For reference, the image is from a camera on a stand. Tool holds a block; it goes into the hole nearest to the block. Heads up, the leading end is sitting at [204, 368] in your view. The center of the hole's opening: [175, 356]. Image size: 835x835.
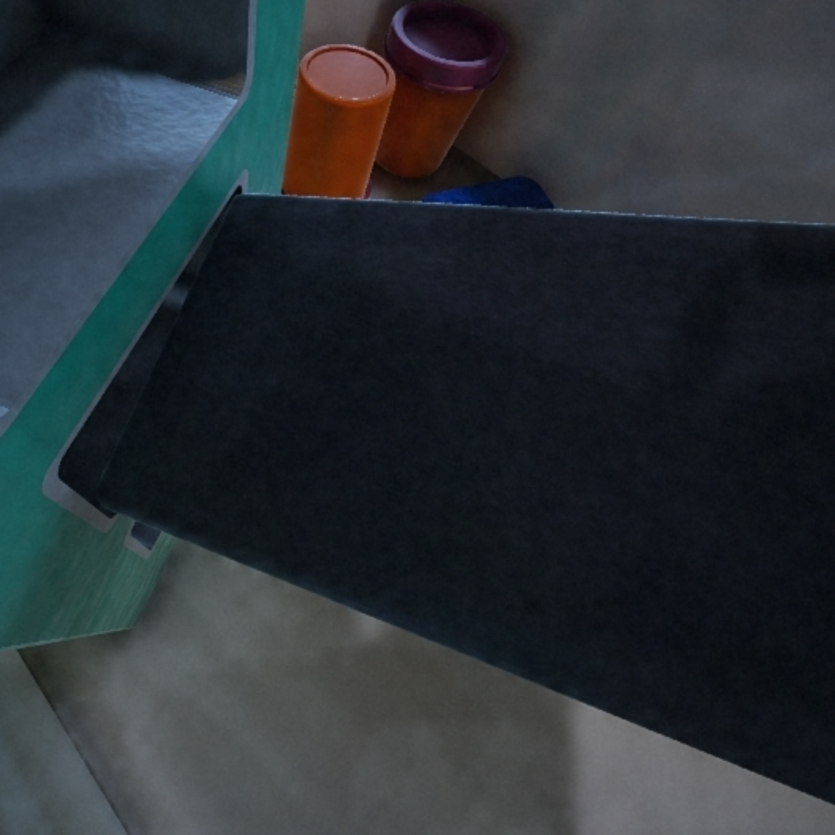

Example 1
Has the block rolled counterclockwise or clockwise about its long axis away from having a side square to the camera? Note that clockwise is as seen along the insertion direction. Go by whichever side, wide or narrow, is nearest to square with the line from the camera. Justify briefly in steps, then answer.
Across its leading end, its midline runs from [141, 516] to [256, 248]
Square to the camera, that would run from [170, 516] to [239, 222]
So it's rolled about 19° clockwise
Answer: clockwise

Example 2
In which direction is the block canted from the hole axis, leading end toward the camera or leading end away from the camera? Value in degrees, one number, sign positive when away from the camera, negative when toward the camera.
16

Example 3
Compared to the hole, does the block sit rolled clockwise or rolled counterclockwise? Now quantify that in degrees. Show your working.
Across its leading end, its midline runs from [141, 516] to [256, 248]
Matched to the hole, that would run from [129, 510] to [261, 261]
So it's rolled about 8° counterclockwise
Answer: 8° counterclockwise

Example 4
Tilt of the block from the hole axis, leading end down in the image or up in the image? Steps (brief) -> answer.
Leading end at [204, 368]
50 mm back along its center line: [557, 451]
If it were straight, that would be at [508, 495]
The difference has a component of 53.1 px up in the image
At about 7.41 px/mm, that's 53.1 / 7.41 = 7.2 mm
Its tail end leans asin(7.2 / 50) = 8° that way, so its leading end points down in the image
Answer: down

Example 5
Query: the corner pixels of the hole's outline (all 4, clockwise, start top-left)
[242, 177], [238, 296], [112, 521], [51, 473]

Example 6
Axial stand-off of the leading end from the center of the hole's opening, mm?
5.2 mm

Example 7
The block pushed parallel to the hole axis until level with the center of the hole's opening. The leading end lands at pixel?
[175, 356]

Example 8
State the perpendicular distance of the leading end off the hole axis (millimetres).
0.4
